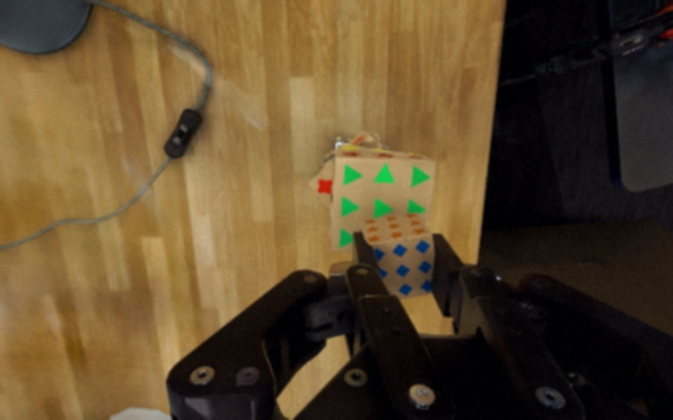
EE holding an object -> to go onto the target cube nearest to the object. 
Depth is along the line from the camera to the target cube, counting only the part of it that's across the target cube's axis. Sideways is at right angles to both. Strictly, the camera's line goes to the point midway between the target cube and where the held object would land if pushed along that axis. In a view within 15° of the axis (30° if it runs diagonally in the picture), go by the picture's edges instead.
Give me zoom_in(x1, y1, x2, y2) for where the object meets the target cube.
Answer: zoom_in(280, 120, 510, 350)
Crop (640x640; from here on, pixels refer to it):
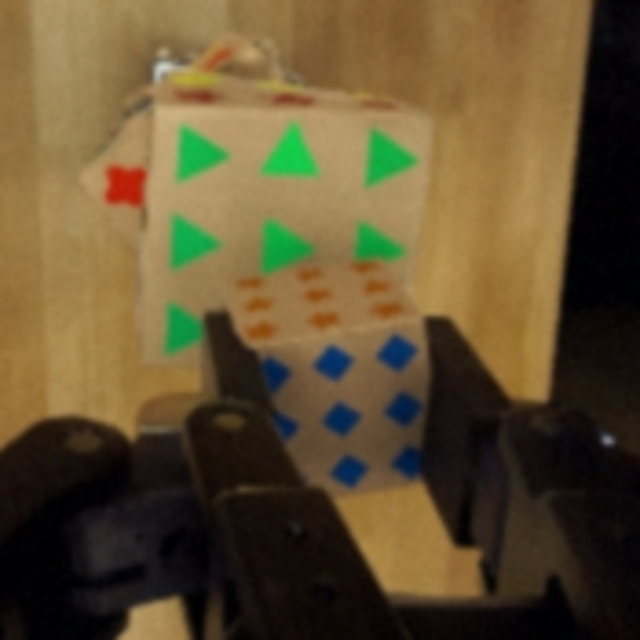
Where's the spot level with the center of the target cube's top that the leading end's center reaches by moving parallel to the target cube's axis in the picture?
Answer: (301, 310)
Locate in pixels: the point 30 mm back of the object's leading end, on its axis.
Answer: (341, 418)
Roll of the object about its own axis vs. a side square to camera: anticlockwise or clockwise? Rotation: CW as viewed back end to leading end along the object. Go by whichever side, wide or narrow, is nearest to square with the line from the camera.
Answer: Clockwise
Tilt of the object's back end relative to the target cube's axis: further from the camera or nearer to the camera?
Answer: Further
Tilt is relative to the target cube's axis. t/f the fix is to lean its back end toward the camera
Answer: true
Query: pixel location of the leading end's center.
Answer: (311, 339)
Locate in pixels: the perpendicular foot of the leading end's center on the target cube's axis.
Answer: (291, 269)
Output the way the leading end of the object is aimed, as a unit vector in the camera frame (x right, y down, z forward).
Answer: [-0.01, -0.33, 0.94]
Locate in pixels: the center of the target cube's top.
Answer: (282, 246)
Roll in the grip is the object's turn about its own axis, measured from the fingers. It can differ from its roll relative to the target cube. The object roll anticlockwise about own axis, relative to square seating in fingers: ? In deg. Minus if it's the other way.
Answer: 11
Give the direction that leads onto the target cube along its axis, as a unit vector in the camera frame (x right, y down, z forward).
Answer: [0.02, -0.26, 0.96]
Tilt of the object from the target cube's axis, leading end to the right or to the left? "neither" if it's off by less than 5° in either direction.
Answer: neither
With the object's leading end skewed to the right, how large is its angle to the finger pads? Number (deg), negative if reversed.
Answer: 0
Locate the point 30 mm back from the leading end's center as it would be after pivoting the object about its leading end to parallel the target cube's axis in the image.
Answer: (336, 405)
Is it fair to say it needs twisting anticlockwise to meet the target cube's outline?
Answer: No
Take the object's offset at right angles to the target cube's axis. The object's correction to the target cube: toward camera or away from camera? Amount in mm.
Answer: Toward camera, 14 mm.
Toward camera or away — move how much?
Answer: 14 mm toward the camera.
